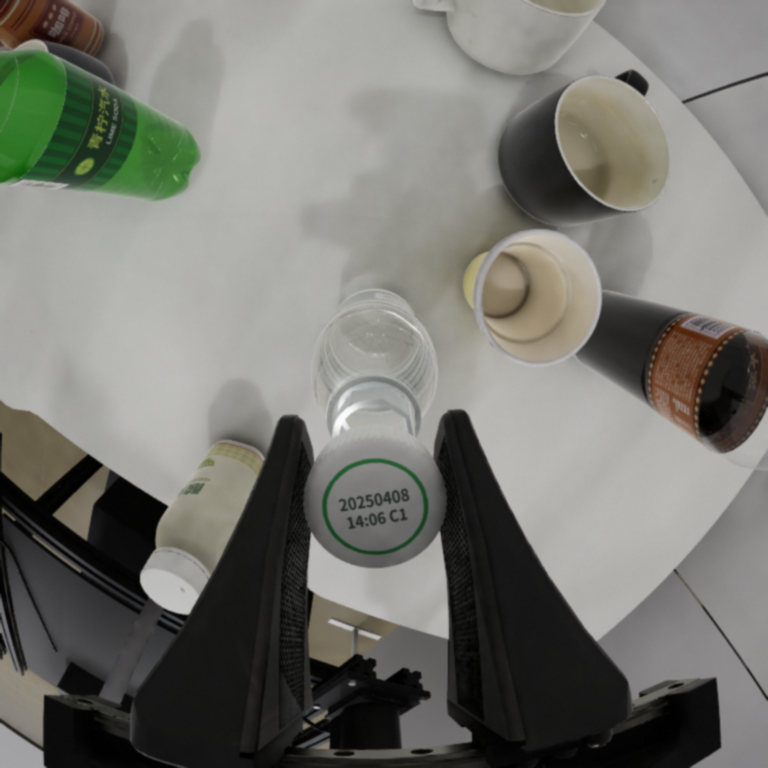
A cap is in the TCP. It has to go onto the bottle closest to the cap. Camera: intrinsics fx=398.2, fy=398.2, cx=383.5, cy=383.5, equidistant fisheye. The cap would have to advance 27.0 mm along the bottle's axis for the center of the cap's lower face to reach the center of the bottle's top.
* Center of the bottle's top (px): (373, 438)
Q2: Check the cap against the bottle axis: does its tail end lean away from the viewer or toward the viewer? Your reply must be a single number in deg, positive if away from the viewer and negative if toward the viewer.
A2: -14
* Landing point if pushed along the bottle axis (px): (374, 436)
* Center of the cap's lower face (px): (374, 486)
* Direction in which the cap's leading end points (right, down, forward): [-0.03, -0.09, 1.00]
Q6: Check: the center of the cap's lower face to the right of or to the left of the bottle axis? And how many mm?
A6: Right, 0.1 mm
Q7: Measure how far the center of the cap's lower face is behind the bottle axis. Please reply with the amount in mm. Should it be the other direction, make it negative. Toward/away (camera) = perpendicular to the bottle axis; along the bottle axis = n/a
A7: -0.5
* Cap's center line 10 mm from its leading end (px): (375, 501)
